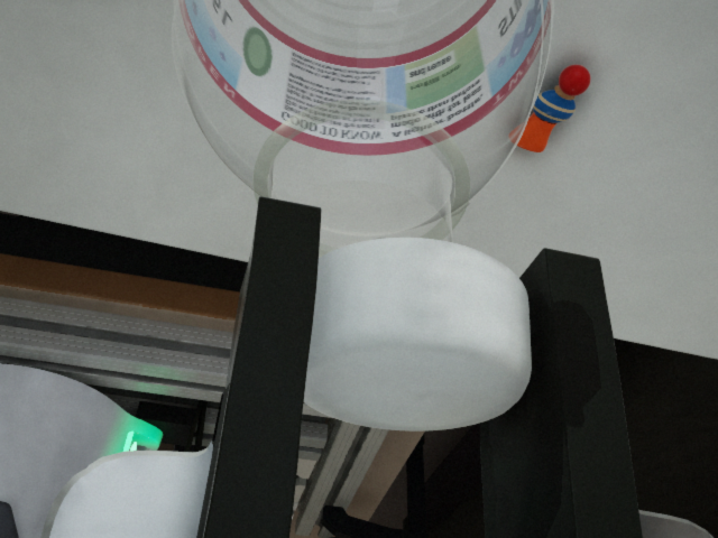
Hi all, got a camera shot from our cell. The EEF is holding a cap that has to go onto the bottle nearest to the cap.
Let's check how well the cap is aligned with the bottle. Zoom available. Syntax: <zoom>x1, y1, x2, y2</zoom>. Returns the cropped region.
<zoom>200, 10, 640, 450</zoom>
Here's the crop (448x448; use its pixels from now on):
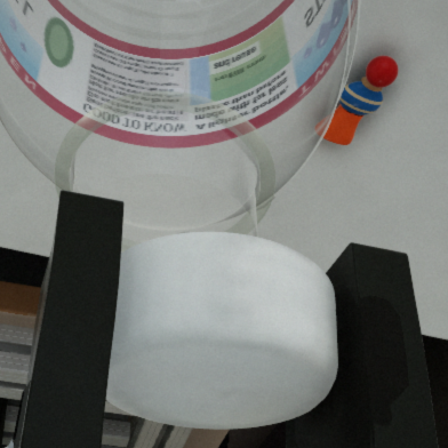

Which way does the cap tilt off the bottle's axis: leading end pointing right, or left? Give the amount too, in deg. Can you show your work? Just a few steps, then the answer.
Leading end at (211, 298)
10 mm back along its center line: (210, 376)
If it were straight, that would be at (212, 370)
The difference has a component of 2.1 px left
At about 9.07 px/mm, that's 2.1 / 9.07 = 0.2 mm
Its tail end leans asin(0.2 / 10) = 1° that way, so its leading end points right
So: 1° right

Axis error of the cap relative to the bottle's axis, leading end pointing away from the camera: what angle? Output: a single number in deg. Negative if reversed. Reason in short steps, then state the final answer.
If it were straight, the cap would be seen about 52° from end-on
It's seen about 60° from end-on
Its tail end leans 60 - 52 = 8° away from the camera, so its leading end points toward the camera
So: -8

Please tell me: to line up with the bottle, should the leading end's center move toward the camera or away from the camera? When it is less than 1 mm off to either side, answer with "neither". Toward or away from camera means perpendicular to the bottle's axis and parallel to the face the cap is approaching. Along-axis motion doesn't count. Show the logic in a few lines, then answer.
Leading end at (211, 298), bottle at (161, 245)
Gap along the axis ≈ 3.4 mm
Pushed straight on, it lands at (211, 277)
Its miss has a component of 30.2 px away from the camera
Scale that way ≈ 5.53 px/mm
Offset = 30.2 / 5.53 = 5.5 mm
So: Toward

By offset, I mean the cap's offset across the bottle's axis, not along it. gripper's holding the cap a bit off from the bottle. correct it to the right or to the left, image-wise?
to the left
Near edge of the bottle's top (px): (160, 172)
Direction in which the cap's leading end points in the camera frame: [0.06, -0.84, 0.54]
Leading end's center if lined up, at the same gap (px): (160, 267)
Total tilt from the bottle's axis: 8°
